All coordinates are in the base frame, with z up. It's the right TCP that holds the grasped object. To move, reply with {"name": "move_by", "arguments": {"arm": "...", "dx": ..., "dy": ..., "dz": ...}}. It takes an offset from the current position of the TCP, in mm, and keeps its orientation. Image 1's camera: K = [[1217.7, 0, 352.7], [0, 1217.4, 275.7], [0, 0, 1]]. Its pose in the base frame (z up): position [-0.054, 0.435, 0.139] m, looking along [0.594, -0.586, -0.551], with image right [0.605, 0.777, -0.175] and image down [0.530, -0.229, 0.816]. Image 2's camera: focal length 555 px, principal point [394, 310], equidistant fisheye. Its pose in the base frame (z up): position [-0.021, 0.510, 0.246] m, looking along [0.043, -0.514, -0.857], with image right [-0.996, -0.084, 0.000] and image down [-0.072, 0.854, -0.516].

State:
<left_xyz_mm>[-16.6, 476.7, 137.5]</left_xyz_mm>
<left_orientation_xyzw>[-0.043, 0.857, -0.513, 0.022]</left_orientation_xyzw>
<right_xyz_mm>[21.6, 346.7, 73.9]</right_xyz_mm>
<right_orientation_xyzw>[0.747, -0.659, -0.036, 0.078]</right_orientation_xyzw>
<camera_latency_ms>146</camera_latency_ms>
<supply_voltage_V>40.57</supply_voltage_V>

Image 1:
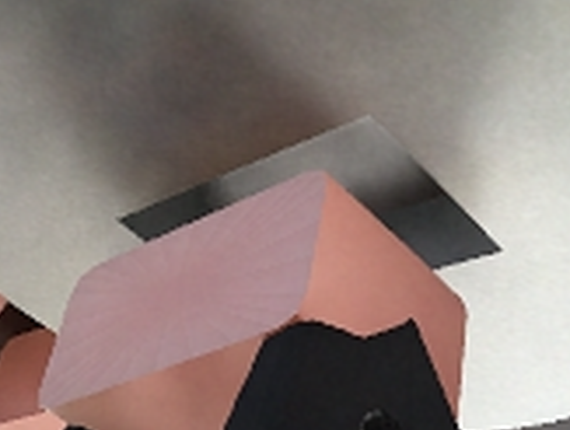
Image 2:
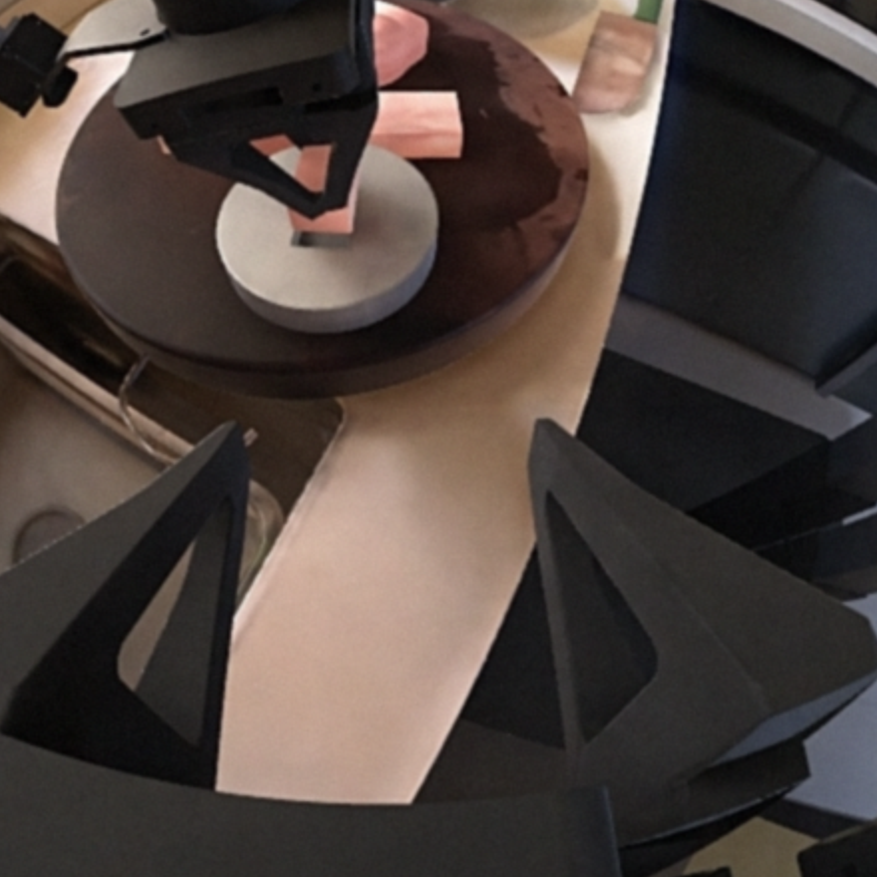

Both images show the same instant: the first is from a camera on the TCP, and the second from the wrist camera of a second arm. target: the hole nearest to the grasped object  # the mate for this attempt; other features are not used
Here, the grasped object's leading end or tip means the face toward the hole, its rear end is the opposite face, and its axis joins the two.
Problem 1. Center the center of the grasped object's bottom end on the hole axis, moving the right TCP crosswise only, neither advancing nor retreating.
{"name": "move_by", "arguments": {"arm": "right", "dx": 2.0, "dy": 1.8, "dz": 0.0}}
